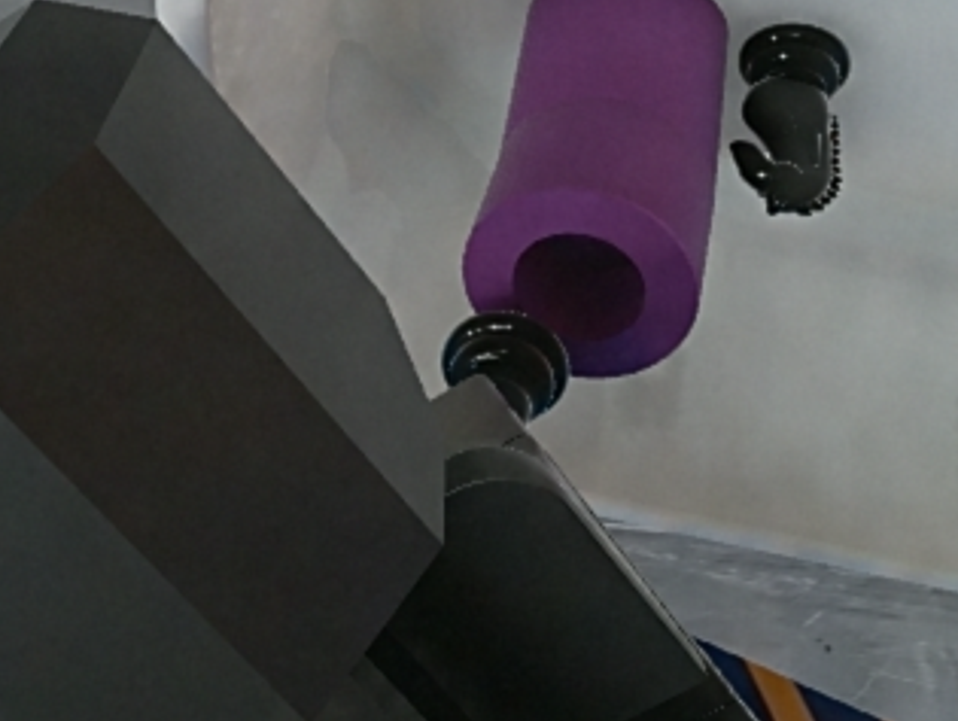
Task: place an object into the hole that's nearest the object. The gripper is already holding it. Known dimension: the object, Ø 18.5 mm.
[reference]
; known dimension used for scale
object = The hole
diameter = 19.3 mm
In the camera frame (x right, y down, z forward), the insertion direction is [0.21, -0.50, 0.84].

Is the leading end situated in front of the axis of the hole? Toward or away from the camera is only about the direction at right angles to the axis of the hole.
no
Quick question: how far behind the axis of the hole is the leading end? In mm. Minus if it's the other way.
12.1
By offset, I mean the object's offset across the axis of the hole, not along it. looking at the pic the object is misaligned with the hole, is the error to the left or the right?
to the left
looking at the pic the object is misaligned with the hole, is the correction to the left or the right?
to the right
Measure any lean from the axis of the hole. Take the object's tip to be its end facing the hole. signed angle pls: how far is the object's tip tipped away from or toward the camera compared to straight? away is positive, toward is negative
+3°
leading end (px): (506,358)
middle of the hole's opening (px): (578,288)
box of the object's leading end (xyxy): [444, 307, 570, 408]
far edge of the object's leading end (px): (494,406)
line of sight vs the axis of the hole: 40°
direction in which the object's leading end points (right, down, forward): [0.16, -0.46, 0.87]
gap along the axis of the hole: 5.2 mm
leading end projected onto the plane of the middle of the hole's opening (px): (514,335)
